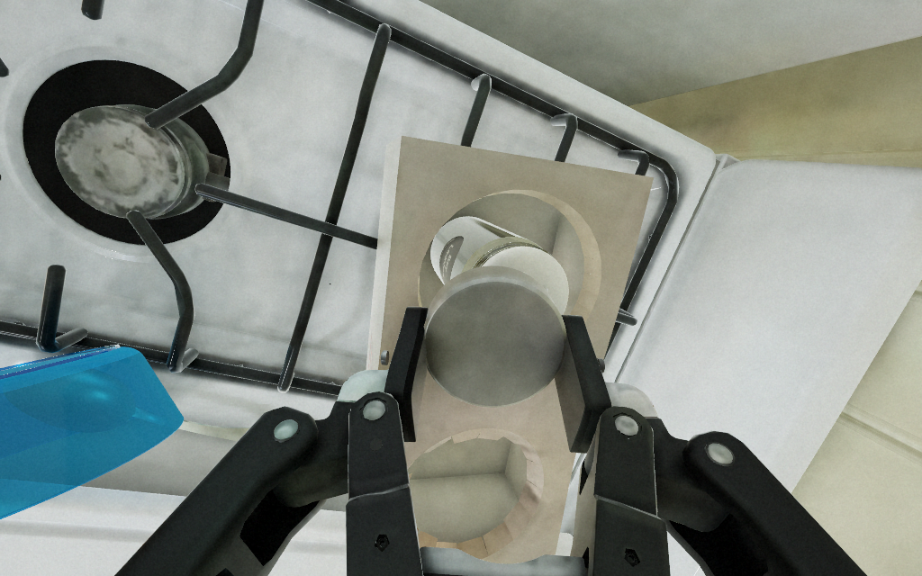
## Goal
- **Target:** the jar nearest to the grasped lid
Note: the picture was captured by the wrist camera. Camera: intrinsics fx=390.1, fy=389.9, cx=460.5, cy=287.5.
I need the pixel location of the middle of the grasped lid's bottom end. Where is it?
(491, 329)

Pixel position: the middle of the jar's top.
(522, 299)

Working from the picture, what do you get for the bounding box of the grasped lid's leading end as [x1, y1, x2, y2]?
[425, 265, 558, 386]

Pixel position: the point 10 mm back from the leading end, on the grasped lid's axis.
(493, 342)

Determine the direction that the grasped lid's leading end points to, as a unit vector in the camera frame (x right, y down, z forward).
[0.01, -0.33, 0.95]

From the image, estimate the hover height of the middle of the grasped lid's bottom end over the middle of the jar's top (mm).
14.5

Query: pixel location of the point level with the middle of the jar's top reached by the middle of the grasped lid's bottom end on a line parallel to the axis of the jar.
(479, 314)

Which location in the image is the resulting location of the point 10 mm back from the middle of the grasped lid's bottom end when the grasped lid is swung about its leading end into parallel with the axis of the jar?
(501, 341)

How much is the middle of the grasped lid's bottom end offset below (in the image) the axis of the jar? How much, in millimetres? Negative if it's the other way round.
4.3

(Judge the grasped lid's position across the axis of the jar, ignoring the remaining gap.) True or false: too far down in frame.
True

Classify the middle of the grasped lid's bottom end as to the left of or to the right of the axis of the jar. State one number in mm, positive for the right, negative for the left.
-16.6

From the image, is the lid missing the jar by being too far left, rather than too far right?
Yes

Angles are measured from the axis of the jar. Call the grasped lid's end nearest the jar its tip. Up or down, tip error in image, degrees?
Up 2°

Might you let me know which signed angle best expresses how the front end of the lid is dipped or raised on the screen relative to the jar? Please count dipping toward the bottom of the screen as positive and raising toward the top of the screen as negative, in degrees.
-2°

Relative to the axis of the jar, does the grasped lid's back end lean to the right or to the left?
left

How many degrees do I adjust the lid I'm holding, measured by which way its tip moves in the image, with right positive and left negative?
-14°
